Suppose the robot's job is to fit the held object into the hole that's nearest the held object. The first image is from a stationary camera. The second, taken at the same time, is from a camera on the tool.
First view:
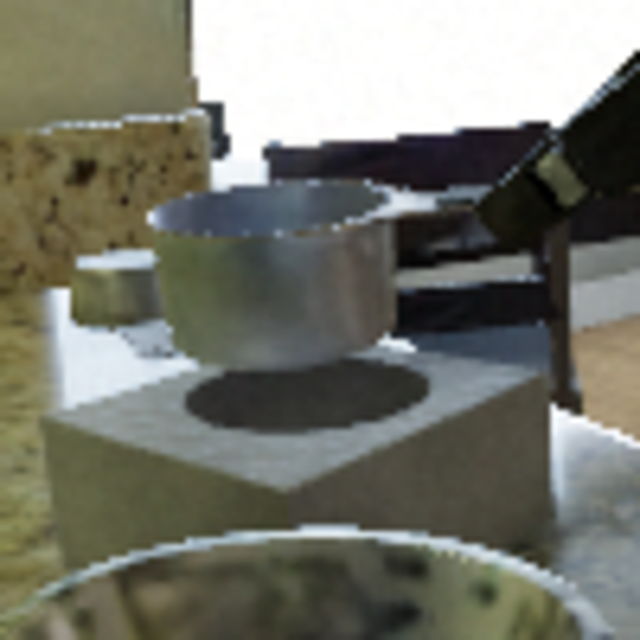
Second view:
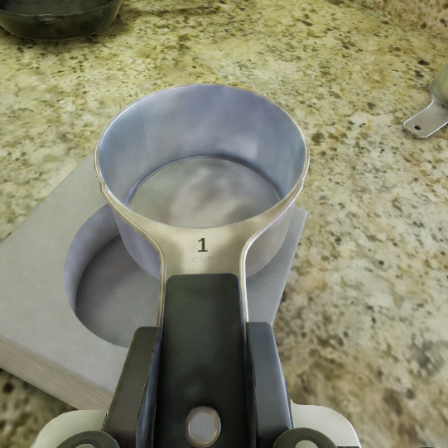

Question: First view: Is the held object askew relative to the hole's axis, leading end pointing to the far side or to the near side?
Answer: far side
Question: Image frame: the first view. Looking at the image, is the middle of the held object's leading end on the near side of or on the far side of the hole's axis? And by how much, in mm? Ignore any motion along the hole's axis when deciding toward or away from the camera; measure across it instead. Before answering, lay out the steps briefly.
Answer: The first view: leading end at [283, 335], hole at [307, 392]
The second view: leading end at [205, 212], hole at [157, 255]
Let g be the gap along the axis, d the offset away from the first view's camera, and s the offset to the right in the first view
s ≈ -6.3 mm
In the first view it looks 20.6 mm out along the axis: 0.96 g + 0.29 d = 20.6
In the second view it looks 23.8 mm across the axis (right is positive): 0.98 d + 0.22 s = 23.8
Solving: g = 13.7 mm, d = 25.7 mm
=> far side, 25.7 mm
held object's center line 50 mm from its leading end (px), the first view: [269, 195]
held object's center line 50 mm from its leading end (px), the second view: [202, 135]
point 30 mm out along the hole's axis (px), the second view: [155, 217]
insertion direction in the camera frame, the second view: [-0.08, 0.75, 0.66]
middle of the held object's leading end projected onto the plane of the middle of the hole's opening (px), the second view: [204, 229]
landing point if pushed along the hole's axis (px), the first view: [286, 372]
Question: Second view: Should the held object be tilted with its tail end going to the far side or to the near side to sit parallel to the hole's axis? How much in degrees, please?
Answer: near side, 1°
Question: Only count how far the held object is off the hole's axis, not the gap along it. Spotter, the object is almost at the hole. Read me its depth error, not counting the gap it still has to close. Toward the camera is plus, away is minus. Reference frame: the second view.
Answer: -14.1 mm
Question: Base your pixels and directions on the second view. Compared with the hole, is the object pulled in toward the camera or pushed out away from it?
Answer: Pushed out
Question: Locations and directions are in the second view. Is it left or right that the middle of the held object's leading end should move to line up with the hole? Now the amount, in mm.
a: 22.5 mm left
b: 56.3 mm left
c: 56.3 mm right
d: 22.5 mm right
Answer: a
